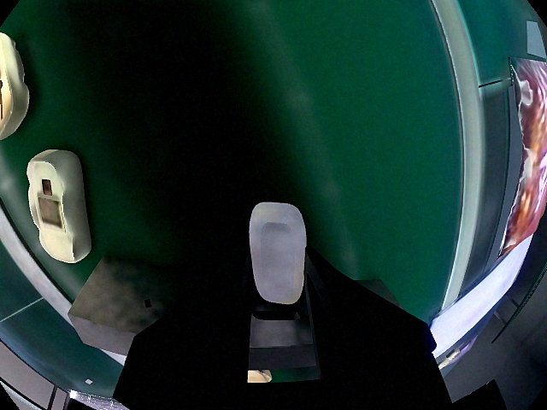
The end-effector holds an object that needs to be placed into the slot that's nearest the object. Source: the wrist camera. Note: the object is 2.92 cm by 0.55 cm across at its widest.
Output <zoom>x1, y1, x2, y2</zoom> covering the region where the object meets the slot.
<zoom>200, 180, 400, 380</zoom>
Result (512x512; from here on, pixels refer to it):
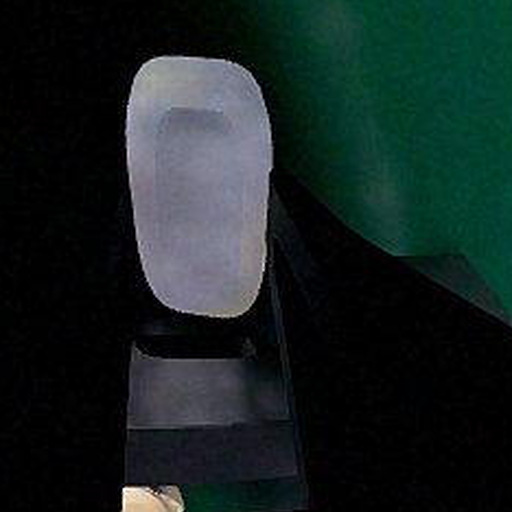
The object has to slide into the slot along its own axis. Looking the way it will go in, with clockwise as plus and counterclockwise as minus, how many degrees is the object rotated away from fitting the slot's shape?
+22°
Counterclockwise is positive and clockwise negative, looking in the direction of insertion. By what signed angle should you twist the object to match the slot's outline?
+22°
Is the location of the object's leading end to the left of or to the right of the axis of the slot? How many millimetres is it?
2.2 mm left
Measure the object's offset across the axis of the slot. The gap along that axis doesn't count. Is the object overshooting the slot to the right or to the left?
left
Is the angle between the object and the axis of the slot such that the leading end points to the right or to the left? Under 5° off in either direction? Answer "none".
right
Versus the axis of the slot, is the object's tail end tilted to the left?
yes
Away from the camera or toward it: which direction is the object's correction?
Toward the camera.
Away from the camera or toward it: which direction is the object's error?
Away from the camera.
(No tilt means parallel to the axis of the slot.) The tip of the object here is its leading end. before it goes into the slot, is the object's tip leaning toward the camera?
no
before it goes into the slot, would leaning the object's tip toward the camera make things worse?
no
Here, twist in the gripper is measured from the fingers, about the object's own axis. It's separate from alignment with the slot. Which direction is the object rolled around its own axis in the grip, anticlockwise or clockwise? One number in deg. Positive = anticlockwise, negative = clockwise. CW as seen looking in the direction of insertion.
-13
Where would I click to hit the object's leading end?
(201, 310)
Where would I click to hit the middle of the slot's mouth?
(196, 347)
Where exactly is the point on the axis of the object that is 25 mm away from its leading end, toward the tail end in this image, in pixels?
(200, 242)
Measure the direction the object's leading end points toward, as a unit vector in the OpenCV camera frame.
[0.03, 0.87, 0.49]
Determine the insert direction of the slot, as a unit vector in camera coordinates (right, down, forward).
[-0.23, 0.91, 0.35]
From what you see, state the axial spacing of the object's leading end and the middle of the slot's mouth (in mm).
7.6
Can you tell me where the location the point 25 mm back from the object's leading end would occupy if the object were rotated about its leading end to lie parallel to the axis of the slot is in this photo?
(228, 234)
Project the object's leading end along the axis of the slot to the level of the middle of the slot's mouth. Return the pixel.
(194, 329)
